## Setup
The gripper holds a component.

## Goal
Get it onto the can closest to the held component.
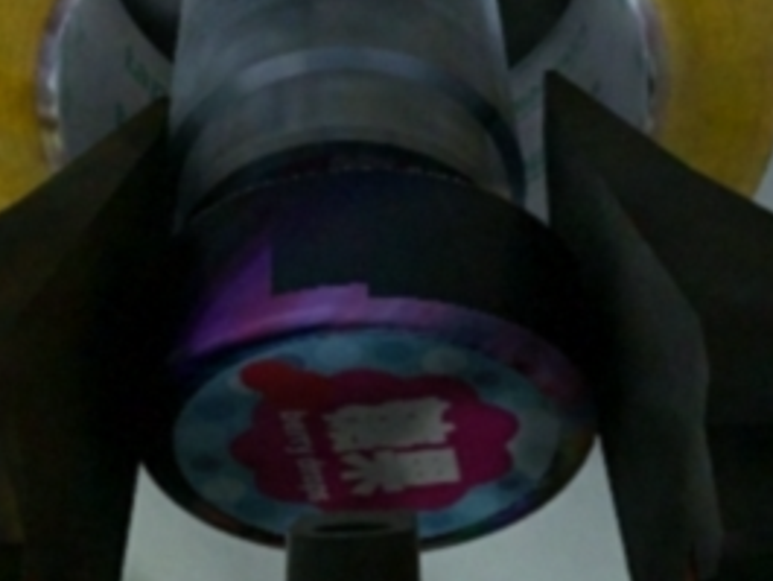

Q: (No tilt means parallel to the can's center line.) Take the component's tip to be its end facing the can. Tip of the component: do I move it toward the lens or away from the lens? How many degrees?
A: Away from the lens, 10°

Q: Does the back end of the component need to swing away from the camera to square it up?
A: No

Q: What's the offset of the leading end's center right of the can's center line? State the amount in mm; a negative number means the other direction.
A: +1.9

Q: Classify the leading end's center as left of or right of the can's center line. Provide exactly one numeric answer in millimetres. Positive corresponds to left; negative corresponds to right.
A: -1.9
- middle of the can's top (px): (345, 278)
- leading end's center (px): (362, 311)
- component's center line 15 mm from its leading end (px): (365, 428)
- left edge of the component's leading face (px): (141, 316)
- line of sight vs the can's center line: 42°
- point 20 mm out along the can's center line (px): (347, 409)
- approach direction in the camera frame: [-0.02, -0.54, 0.84]
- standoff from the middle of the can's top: 5.4 mm
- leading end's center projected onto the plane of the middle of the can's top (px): (361, 278)
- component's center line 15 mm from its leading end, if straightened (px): (366, 411)
